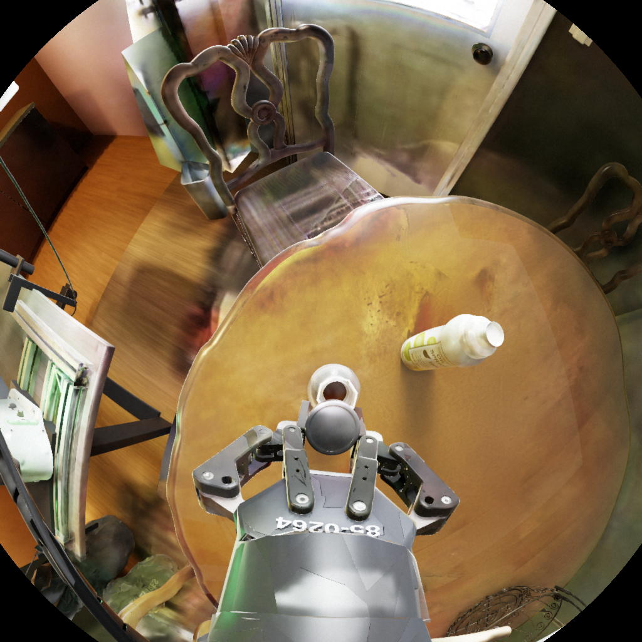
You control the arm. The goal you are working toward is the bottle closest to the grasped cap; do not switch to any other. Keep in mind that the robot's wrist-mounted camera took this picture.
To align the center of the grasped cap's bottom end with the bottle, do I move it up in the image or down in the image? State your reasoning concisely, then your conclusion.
Leading end at x=331, y=424, bottle at x=337, y=396
Gap along the axis ≈ 9.8 mm
Pushed straight on, it lands at x=331, y=421
Its miss has a component of 24.8 px down in the image
Scale that way ≈ 1.34 px/mm
Offset = 24.8 / 1.34 = 18.5 mm
Answer: up
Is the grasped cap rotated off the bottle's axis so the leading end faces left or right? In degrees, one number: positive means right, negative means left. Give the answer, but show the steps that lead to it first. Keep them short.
Leading end at x=331, y=424
10 mm back along its center line: x=332, y=426
If it were straight, that would be at x=332, y=426
The difference has a component of 0.1 px left
At about 1.53 px/mm, that's 0.1 / 1.53 = 0.1 mm
Its back end leans asin(0.1 / 10) = 1° that way, so its leading end points right
Answer: +1
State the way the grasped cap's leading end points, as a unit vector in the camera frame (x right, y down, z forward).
[0.01, 0.20, 0.98]
